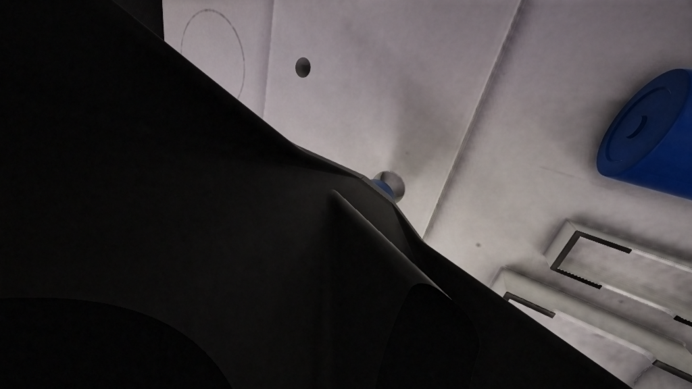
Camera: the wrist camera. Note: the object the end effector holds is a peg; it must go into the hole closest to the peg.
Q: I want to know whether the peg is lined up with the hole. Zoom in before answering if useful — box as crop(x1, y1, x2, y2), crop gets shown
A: crop(340, 140, 440, 240)
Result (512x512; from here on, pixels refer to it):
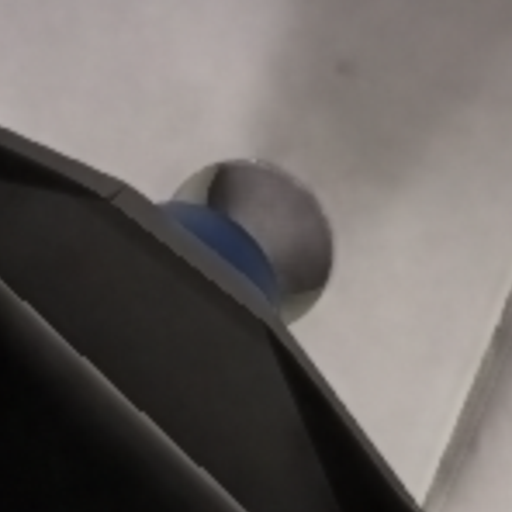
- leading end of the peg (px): (177, 304)
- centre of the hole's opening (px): (242, 247)
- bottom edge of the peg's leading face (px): (171, 404)
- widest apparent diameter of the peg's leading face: 210 px
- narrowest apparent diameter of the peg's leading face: 198 px
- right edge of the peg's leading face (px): (281, 316)
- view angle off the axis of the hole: 23°
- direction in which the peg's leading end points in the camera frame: [0.35, -0.19, 0.92]
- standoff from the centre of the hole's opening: 24.9 mm
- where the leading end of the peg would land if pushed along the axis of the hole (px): (269, 229)

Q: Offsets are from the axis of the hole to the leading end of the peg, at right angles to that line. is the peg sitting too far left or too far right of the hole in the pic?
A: too far right

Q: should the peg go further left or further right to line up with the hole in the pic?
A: further left

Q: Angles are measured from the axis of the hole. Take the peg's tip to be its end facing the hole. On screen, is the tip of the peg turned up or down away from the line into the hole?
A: down

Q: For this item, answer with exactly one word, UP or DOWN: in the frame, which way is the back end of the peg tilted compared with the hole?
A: UP

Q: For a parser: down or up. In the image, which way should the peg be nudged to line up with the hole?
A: down

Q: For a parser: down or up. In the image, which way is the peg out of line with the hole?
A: up
